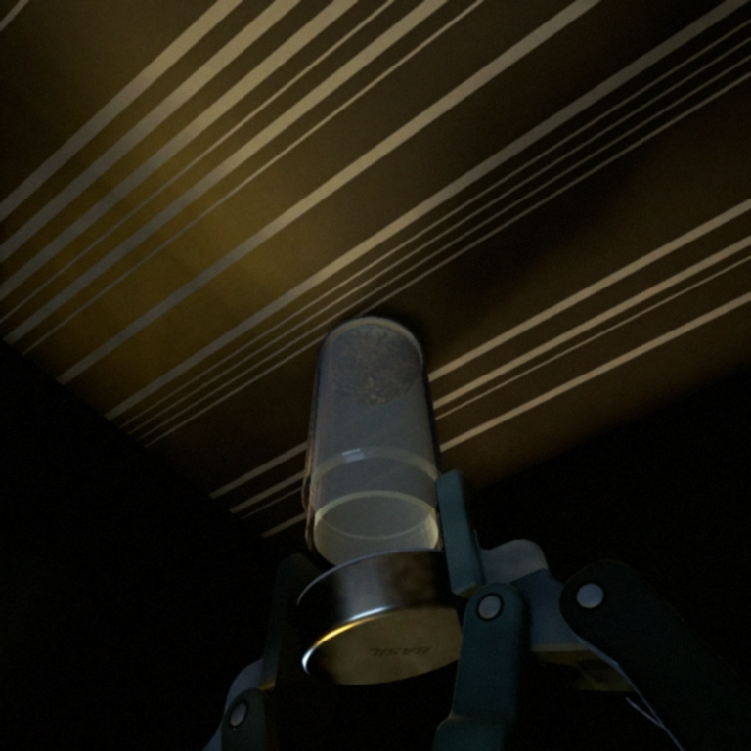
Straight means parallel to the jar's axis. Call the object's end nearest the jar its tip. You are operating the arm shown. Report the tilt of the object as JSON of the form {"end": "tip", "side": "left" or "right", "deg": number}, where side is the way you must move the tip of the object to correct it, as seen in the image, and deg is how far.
{"end": "tip", "side": "right", "deg": 9}
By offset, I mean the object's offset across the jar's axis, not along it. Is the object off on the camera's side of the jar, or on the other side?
the camera's side
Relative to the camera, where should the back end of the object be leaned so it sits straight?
Toward the camera
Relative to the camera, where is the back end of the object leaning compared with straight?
Away from the camera
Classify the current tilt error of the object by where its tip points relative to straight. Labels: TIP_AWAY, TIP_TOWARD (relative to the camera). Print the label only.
TIP_TOWARD
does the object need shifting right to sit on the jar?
no
